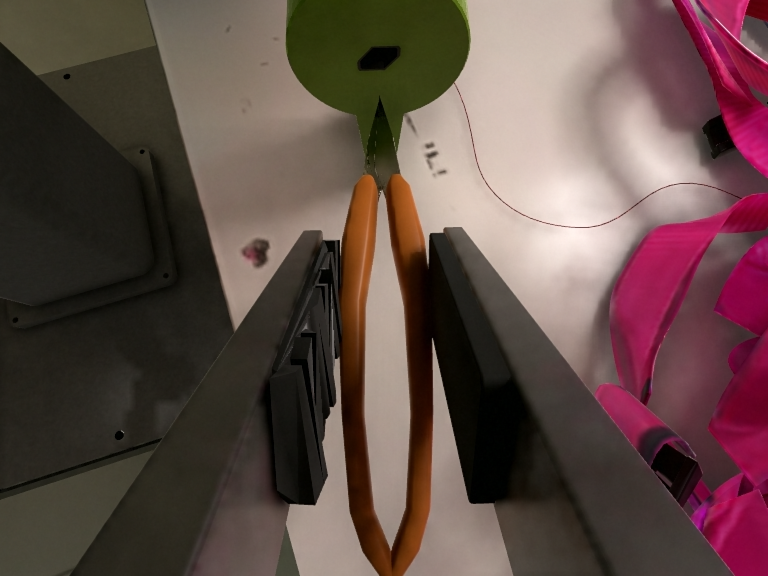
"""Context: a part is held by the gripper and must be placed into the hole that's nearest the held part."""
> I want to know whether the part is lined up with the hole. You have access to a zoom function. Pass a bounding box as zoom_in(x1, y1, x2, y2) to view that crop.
zoom_in(250, 0, 470, 220)
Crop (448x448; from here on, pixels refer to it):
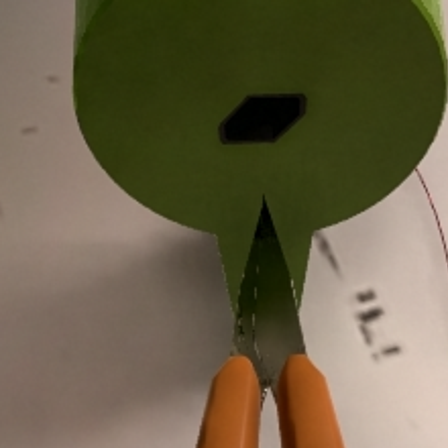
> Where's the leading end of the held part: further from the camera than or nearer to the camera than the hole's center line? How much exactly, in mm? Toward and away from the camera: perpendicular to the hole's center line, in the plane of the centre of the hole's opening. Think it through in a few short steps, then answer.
Leading end at (263, 200), hole at (261, 119)
Gap along the axis ≈ 4.8 mm
Pushed straight in, it lands at (262, 168)
Its miss has a component of 49.1 px further from the camera
Scale that way ≈ 6.05 px/mm
Offset = 49.1 / 6.05 = 8.1 mm
Answer: Further, 8.1 mm
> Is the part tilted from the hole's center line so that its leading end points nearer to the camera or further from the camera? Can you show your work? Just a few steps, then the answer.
Leading end at (263, 200)
30 mm back along its center line: (269, 397)
If it were straight, that would be at (270, 412)
The difference has a component of 13.5 px nearer to the camera
At about 3.93 px/mm, that's 13.5 / 3.93 = 3.4 mm
Its back end leans asin(3.4 / 30) = 7° that way, so its leading end points further from the camera
Answer: Further
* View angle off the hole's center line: 46°
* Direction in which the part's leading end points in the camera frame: [-0.03, -0.93, 0.37]
